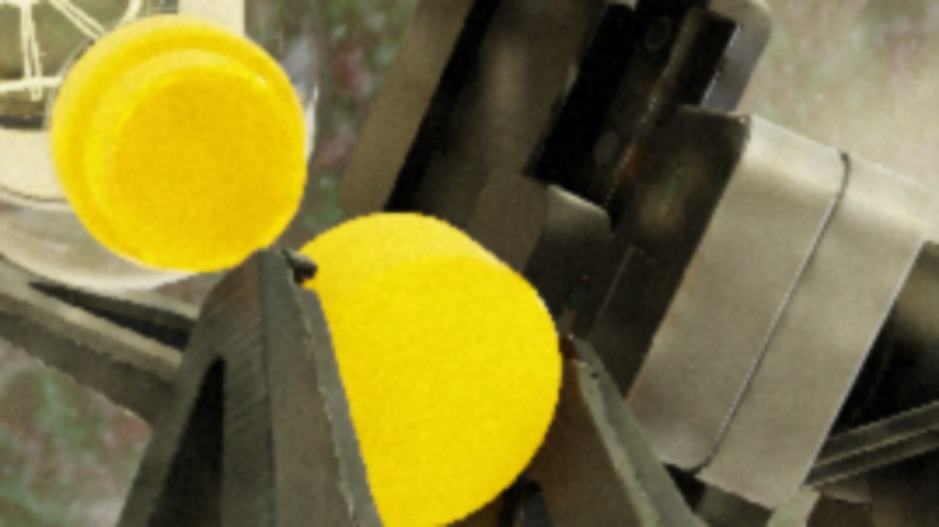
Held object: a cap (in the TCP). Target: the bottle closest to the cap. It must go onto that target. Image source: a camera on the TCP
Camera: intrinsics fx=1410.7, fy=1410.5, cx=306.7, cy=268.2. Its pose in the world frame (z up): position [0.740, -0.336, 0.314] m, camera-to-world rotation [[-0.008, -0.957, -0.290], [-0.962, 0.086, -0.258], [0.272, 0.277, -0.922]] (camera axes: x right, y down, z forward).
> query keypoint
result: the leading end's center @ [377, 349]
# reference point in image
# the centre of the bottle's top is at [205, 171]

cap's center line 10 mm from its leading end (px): [418, 390]
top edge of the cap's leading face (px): [383, 212]
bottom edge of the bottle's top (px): [207, 274]
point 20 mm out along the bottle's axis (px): [244, 212]
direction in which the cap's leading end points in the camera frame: [-0.35, -0.34, 0.88]
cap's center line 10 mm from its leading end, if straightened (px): [410, 384]
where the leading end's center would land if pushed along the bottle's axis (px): [294, 264]
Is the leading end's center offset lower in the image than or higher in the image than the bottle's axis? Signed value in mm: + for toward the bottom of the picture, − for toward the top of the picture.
12.2
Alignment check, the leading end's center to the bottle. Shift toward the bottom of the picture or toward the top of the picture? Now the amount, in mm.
up, 12.2 mm
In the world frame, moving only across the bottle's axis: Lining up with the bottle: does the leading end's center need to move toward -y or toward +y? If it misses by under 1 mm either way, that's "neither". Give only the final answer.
+y
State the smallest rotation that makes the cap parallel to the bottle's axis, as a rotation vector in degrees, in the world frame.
[-5, 4, 0]
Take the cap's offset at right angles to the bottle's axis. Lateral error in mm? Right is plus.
10.8 mm
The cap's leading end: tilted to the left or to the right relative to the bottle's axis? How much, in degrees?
left, 5°
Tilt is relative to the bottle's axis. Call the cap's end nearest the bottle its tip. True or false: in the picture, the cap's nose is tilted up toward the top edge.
True
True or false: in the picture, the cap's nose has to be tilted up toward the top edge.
False
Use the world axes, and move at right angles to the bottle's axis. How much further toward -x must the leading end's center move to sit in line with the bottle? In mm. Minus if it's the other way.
-12.3
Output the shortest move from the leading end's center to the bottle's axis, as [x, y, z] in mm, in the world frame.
[12.3, 10.7, 0.0]
